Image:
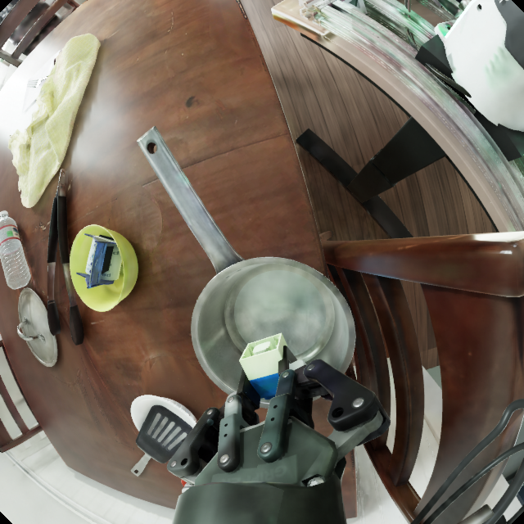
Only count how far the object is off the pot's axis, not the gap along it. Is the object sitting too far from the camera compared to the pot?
Yes

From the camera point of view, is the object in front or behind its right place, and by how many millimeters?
Behind, 7.9 mm

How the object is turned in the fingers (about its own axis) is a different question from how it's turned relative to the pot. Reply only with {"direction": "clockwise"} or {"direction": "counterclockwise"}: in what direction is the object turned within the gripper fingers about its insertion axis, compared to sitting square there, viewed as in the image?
{"direction": "clockwise"}

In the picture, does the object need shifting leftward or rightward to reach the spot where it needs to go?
It needs shifting leftward.

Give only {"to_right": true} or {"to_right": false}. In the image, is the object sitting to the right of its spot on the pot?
{"to_right": true}
